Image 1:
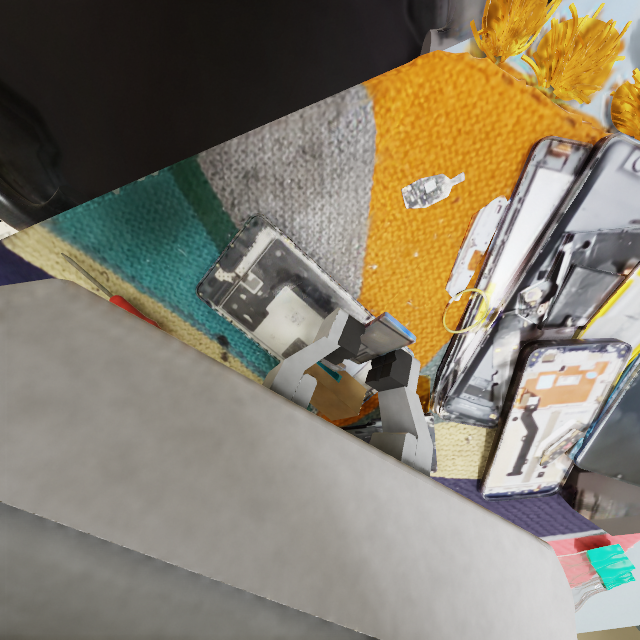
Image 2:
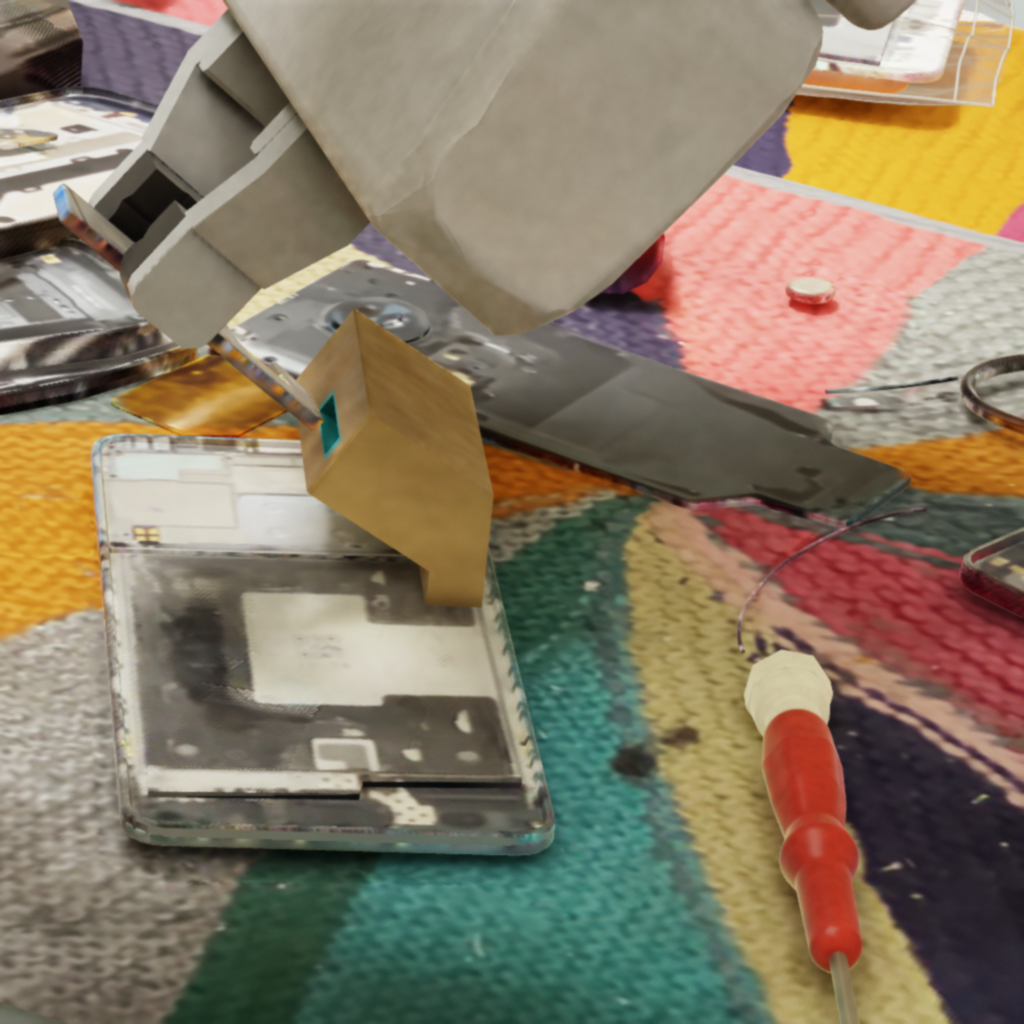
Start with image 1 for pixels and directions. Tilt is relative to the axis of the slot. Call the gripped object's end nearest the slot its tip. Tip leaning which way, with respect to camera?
Away from the camera.
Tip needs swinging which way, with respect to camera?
Toward the camera.
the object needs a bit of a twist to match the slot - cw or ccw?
cw
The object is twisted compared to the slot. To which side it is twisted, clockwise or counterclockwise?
Counterclockwise
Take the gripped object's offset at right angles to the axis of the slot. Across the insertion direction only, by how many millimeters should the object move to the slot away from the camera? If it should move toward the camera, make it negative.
+3.6 mm
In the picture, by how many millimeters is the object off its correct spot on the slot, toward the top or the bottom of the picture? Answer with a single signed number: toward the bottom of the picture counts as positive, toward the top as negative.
-3.0 mm
